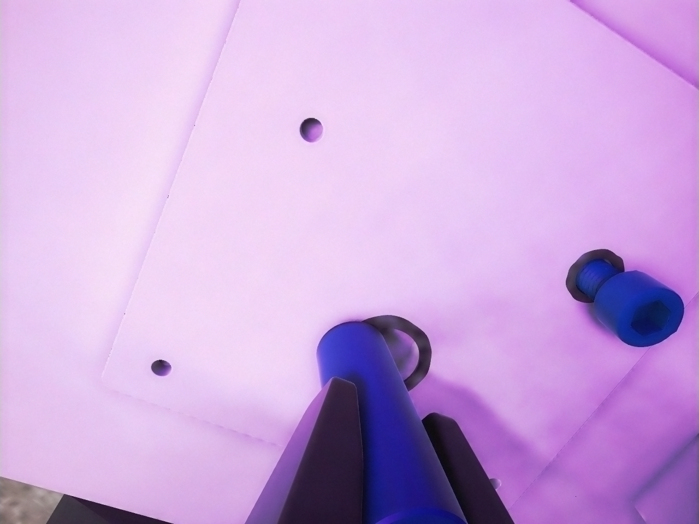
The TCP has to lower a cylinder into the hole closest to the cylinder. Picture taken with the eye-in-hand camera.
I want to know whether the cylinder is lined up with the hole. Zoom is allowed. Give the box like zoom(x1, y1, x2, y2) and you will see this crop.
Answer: zoom(180, 144, 560, 524)
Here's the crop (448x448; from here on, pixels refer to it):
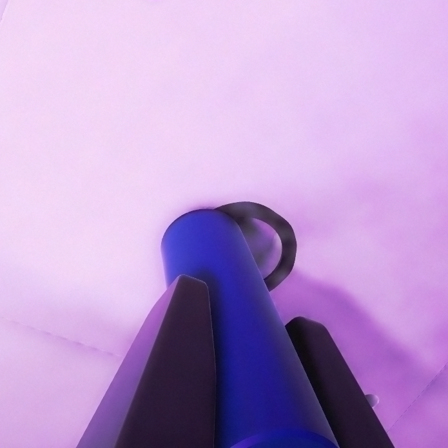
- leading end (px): (202,245)
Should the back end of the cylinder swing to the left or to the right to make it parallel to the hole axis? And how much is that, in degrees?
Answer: left, 6°
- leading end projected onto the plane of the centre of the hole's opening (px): (201,240)
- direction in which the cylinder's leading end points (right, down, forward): [-0.15, -0.32, 0.94]
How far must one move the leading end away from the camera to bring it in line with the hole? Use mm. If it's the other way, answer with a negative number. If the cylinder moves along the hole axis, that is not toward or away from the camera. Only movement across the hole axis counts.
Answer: 4.5
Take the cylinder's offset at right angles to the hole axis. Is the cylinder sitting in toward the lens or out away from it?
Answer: in
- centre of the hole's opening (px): (239,254)
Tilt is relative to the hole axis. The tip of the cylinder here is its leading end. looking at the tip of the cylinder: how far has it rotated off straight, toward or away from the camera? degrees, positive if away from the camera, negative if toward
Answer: +3°
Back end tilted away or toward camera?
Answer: toward
